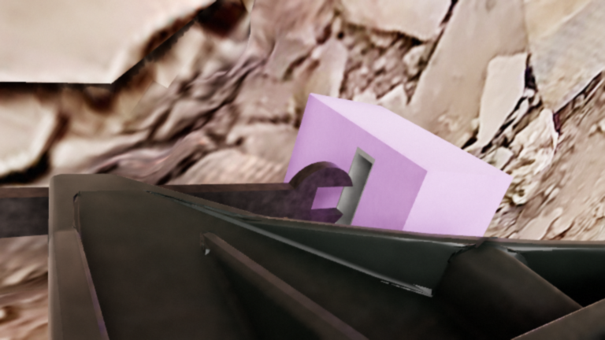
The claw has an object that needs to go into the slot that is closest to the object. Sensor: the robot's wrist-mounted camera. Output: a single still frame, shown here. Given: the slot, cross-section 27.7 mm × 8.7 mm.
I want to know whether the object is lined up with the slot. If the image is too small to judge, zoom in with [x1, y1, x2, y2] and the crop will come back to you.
[180, 50, 410, 280]
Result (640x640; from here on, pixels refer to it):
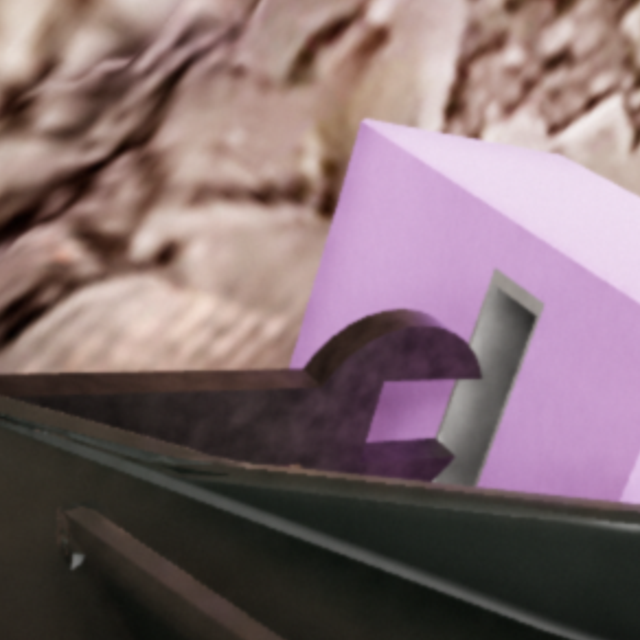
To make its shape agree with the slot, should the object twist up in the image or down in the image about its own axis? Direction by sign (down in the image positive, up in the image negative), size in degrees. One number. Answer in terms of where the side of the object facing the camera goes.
0
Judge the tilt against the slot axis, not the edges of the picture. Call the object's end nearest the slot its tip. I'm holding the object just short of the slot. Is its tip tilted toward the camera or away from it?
Away from the camera.
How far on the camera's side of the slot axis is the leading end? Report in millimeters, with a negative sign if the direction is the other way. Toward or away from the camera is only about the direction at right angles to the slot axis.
0.0
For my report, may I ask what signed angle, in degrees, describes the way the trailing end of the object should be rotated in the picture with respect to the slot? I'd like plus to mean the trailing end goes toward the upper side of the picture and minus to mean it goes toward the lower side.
+3°
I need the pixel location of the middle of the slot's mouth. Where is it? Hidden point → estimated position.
[474, 408]
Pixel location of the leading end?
[458, 409]
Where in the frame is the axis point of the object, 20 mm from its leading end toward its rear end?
[308, 416]
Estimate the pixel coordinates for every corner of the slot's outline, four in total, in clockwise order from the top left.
[492, 283], [536, 316], [457, 531], [420, 489]
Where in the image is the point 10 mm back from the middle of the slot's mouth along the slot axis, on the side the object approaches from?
[402, 406]
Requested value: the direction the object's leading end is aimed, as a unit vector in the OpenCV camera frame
[0.83, 0.00, 0.56]
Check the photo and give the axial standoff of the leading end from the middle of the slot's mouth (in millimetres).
2.4
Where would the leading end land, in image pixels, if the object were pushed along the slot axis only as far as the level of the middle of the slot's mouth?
[474, 409]
